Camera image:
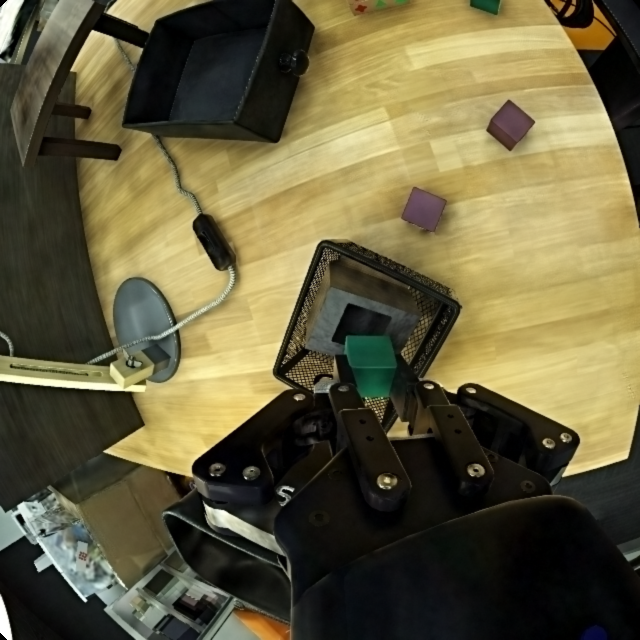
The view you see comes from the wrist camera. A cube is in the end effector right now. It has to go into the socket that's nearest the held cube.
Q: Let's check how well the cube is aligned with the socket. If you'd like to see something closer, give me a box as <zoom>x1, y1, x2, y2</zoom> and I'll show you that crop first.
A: <zoom>300, 280, 430, 410</zoom>
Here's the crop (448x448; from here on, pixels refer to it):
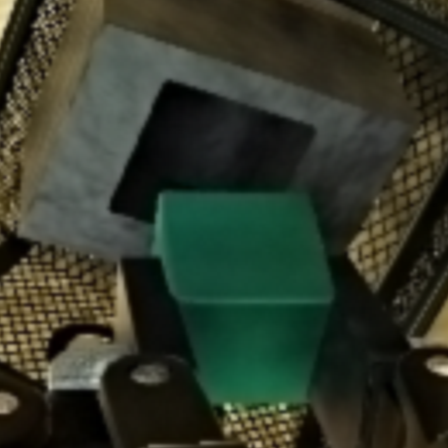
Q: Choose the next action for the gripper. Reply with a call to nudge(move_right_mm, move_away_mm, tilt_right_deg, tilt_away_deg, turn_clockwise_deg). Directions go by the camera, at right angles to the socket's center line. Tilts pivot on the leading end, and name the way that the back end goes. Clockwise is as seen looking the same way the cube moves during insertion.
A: nudge(-0.2, -14.5, 0, -6, 17)
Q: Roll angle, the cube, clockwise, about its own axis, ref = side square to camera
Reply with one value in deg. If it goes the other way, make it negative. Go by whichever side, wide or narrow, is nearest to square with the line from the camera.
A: 15
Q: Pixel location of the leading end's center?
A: (225, 245)
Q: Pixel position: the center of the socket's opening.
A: (210, 170)
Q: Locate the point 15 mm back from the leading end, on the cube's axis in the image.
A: (236, 308)
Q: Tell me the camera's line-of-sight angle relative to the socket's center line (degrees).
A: 34
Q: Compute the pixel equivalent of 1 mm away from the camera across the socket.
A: 5.0
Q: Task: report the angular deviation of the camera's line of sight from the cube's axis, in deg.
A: 44
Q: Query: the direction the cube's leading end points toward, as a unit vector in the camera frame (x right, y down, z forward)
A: [-0.01, -0.61, 0.79]
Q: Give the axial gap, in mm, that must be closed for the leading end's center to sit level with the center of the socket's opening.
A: 2.1 mm
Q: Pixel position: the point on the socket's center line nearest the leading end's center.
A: (212, 177)
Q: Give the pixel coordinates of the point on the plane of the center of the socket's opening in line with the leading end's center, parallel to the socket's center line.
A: (224, 237)
